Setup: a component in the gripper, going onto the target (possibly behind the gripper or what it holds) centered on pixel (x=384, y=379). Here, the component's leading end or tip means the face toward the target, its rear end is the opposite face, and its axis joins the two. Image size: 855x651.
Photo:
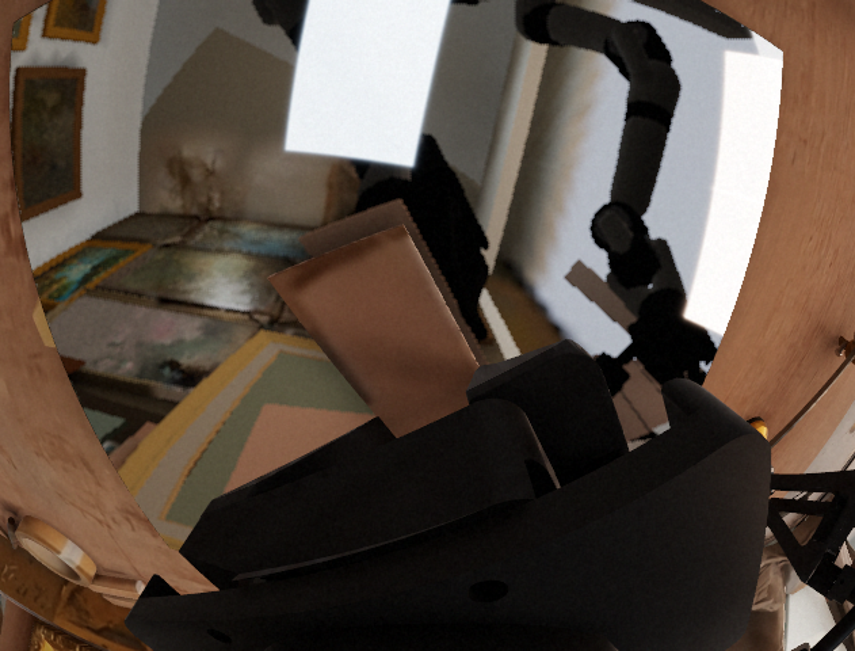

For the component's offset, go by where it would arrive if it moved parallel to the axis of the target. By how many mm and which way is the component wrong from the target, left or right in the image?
14.6 mm right
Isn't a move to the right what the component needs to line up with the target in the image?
No
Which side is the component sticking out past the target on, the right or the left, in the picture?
right
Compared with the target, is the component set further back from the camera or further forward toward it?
Further forward
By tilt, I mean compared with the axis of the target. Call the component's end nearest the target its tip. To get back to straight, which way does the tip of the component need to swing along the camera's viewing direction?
Toward the camera
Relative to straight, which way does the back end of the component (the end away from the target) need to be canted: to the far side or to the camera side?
Far side
